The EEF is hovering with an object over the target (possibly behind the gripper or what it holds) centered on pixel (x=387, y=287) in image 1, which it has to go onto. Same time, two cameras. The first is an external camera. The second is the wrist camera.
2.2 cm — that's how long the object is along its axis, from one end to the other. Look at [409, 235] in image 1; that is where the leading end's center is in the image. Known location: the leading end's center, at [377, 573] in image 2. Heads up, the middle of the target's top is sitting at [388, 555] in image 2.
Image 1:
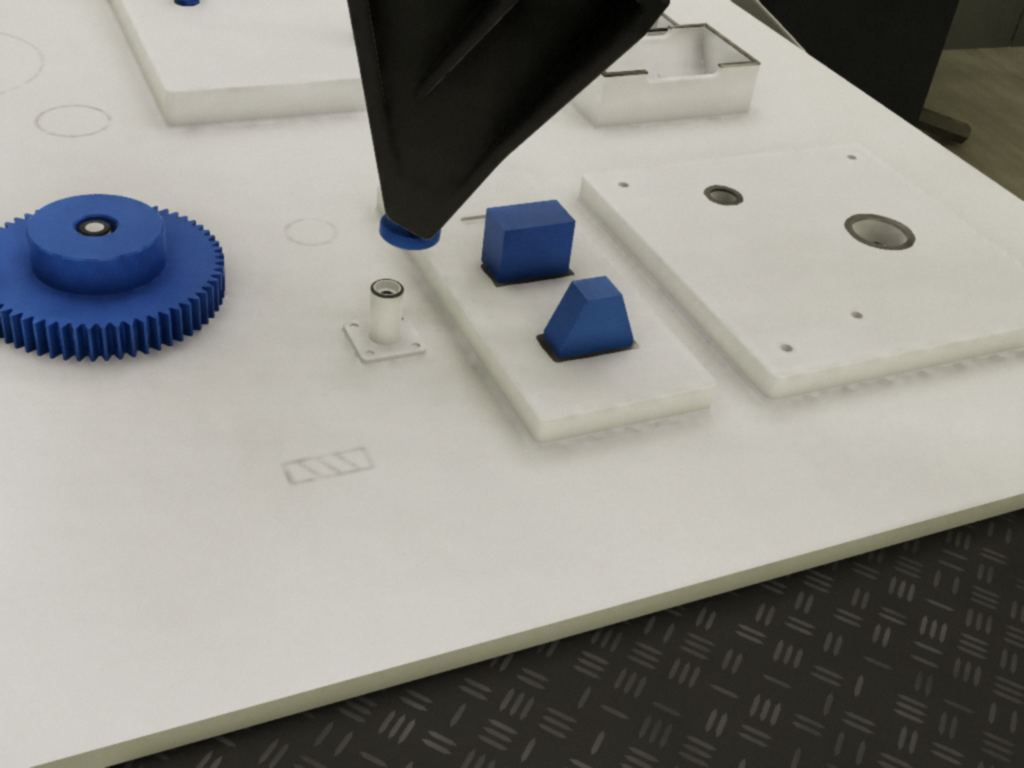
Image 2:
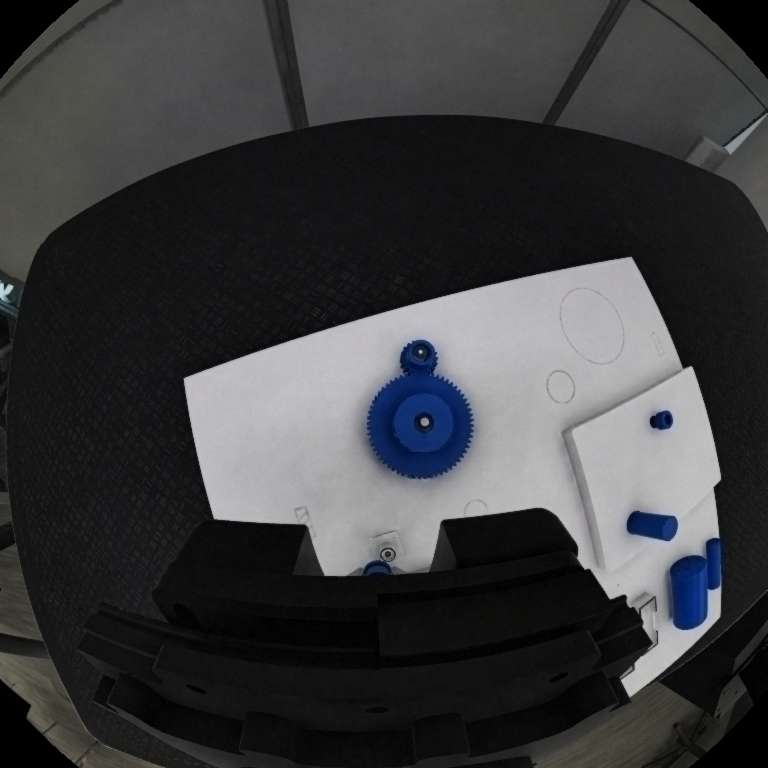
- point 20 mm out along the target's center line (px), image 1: [391, 217]
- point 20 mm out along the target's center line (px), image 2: [389, 566]
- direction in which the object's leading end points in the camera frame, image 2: [-0.04, 0.17, 0.98]
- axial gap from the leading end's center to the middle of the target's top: 19 mm
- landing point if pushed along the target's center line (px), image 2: [377, 562]
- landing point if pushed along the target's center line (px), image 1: [404, 300]
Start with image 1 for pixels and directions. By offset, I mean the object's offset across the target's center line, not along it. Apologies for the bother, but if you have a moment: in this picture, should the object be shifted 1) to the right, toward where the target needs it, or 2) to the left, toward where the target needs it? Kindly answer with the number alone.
2
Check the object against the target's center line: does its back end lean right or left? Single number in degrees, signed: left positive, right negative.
-3
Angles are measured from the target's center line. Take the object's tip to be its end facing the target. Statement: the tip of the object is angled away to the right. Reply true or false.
false
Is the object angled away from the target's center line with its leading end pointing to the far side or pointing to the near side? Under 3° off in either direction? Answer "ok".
ok
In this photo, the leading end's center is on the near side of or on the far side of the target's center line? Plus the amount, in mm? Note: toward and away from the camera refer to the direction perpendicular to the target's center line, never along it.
5 mm to the near side
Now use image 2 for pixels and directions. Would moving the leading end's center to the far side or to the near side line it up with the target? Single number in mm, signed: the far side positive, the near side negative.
-4
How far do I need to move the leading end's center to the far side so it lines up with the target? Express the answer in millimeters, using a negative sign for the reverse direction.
-4
